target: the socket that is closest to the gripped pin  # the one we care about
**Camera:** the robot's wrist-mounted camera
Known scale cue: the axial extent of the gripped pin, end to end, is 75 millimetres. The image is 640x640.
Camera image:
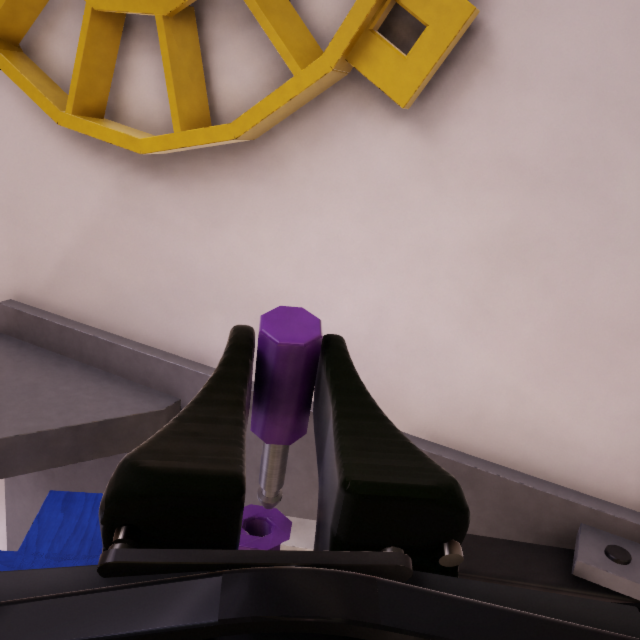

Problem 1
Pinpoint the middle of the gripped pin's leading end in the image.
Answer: (268, 504)
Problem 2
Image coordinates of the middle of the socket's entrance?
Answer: (258, 526)
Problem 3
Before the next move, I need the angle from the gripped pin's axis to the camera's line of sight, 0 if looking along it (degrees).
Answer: 36
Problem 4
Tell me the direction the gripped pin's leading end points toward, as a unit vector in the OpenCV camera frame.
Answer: [-0.13, 0.78, 0.61]
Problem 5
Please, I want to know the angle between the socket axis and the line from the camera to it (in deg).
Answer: 54
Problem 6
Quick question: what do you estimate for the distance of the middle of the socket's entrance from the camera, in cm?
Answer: 22.0 cm
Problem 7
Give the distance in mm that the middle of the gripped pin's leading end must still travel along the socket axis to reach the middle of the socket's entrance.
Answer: 8 mm
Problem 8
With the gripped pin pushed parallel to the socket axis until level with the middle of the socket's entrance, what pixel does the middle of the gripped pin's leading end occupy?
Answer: (266, 525)
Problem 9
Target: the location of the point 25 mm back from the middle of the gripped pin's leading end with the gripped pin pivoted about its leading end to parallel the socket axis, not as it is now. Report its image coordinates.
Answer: (276, 436)
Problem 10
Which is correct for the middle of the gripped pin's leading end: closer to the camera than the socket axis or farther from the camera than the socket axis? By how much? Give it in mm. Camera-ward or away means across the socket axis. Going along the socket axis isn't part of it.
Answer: 1 mm farther
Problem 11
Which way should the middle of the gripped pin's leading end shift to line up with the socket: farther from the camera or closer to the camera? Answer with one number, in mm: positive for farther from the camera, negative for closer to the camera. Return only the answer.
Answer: -1
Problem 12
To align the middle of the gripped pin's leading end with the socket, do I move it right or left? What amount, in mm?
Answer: 2 mm left
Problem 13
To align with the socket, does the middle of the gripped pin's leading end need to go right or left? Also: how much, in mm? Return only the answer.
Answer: 2 mm left
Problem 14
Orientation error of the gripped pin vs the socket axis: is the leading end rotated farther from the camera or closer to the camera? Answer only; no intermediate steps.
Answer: Farther
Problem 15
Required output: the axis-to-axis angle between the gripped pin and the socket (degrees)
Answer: 19
